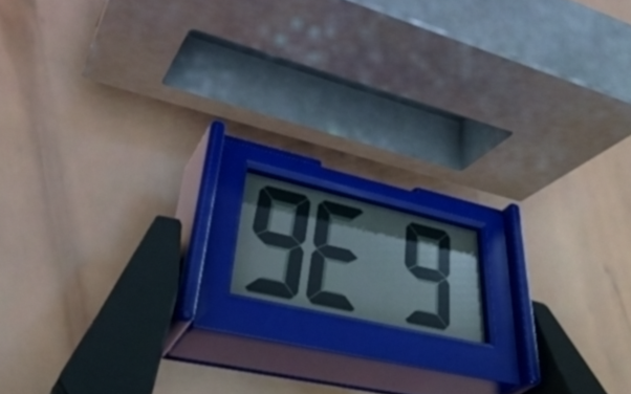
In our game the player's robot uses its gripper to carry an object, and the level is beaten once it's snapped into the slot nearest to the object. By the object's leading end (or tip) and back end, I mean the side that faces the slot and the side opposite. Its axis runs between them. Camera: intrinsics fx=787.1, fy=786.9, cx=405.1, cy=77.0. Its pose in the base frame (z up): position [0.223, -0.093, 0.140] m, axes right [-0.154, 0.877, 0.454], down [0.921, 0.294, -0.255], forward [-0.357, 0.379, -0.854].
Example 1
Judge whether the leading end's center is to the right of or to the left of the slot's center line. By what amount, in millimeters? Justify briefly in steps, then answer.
Leading end at x=359, y=185, slot at x=343, y=109
Gap along the axis ≈ 11.8 mm
Pushed straight in, it lands at x=363, y=130
Its miss has a component of 21.6 px to the right
Scale that way ≈ 5.27 px/mm
Offset = 21.6 / 5.27 = 4.1 mm
Answer: right, 4.1 mm
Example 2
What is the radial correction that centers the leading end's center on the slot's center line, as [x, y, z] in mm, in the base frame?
[-1.3, -6.7, 5.1]
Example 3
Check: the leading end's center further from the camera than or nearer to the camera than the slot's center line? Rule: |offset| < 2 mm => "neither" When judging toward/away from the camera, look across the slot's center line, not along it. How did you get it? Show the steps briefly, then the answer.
Leading end at x=359, y=185, slot at x=343, y=109
Gap along the axis ≈ 11.8 mm
Pushed straight in, it lands at x=363, y=130
Its miss has a component of 19.9 px further from the camera
Scale that way ≈ 2.66 px/mm
Offset = 19.9 / 2.66 = 7.5 mm
Answer: further
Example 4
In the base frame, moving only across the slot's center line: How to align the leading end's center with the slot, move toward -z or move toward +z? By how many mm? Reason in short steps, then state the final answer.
Move to the right ≈ -4.1 mm, along [-0.10, 0.92, 0.38]
Move further from the camera ≈ -7.5 mm, along [0.22, 0.39, -0.89]
z: -4.1 × 0.38 + -7.5 × -0.89 = 5.1 mm
Answer: +z, 5.1 mm
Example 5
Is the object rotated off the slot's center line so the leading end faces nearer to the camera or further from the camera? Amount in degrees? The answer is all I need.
further, 6 degrees
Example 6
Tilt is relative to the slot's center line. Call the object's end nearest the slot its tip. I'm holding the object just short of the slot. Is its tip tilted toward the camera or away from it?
Away from the camera.
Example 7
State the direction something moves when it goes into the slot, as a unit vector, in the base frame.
[-0.97, 0.00, -0.24]
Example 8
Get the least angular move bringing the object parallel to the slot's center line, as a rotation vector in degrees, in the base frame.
[0, 7, 0]
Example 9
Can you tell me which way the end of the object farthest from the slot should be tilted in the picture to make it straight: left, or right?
Left
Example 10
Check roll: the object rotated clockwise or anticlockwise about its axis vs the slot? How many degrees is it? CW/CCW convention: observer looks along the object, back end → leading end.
anticlockwise, 1 degree
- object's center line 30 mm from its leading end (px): x=354, y=344
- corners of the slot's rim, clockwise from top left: x=190, y=27, x=515, y=132, x=461, y=171, x=160, y=83
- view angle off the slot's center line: 59 degrees
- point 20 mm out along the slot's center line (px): x=334, y=208
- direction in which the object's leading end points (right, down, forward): [-0.01, -0.77, 0.64]
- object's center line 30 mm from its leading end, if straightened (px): x=346, y=350
